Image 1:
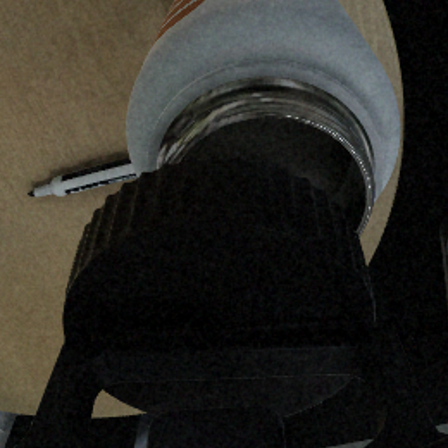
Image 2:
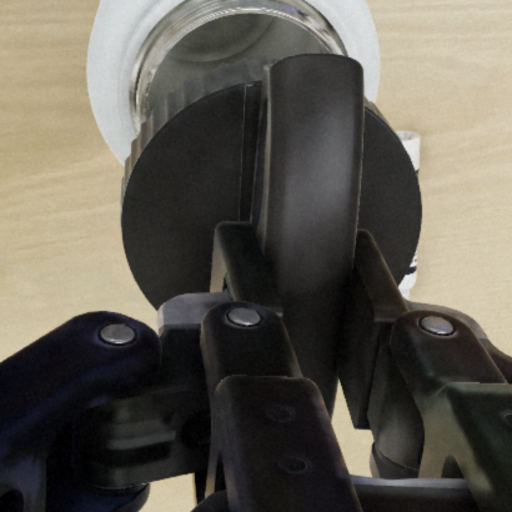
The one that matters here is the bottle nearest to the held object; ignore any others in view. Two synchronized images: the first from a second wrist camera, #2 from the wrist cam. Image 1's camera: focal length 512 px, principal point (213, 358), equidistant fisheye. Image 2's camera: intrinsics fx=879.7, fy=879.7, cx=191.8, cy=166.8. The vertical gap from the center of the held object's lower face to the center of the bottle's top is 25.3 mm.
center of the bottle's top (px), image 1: (268, 207)
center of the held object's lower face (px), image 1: (220, 280)
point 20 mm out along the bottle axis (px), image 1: (271, 256)
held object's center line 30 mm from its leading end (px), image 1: (218, 384)
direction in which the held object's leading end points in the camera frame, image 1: [0.02, -0.80, 0.60]
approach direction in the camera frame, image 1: [0.04, -0.81, 0.59]
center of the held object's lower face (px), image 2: (262, 192)
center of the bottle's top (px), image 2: (246, 113)
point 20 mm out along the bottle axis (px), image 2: (255, 138)
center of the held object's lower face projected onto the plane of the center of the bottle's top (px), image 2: (250, 157)
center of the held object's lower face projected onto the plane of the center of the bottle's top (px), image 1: (223, 215)

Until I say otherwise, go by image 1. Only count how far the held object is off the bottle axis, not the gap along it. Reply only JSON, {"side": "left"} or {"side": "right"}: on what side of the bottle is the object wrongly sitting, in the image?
{"side": "left"}

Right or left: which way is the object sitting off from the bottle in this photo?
left

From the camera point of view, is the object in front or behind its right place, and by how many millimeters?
Behind, 3 mm

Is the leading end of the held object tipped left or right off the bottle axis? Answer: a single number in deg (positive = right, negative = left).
-1

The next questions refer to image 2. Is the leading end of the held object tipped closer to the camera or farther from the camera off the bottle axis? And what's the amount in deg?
farther, 1°
